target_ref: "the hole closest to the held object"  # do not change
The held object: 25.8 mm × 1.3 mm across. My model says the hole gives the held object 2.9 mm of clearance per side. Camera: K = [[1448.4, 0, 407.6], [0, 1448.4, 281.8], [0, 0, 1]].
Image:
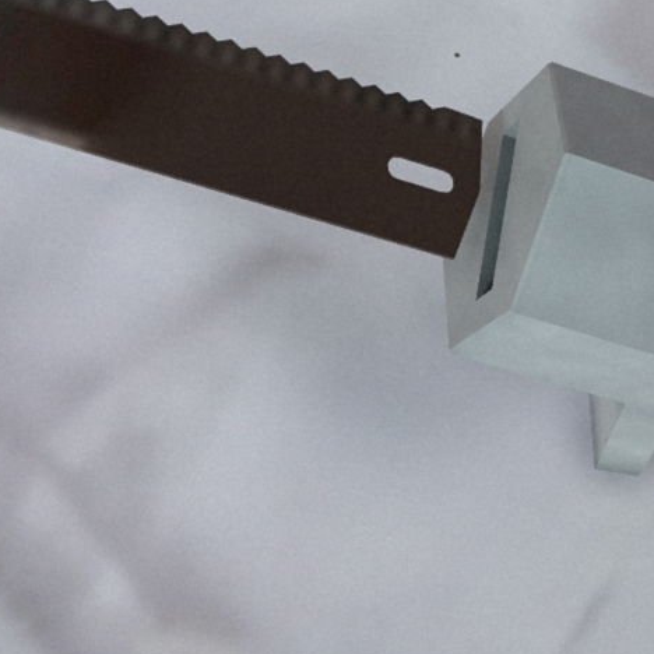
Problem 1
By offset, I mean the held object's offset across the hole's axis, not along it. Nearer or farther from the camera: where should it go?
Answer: nearer

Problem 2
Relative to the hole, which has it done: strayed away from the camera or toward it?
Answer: away

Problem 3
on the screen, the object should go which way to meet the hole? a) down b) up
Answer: a

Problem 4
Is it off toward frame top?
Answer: Yes

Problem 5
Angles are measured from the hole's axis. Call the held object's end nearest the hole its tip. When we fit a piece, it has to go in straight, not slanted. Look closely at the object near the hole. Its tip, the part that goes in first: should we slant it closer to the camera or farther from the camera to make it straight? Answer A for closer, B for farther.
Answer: B
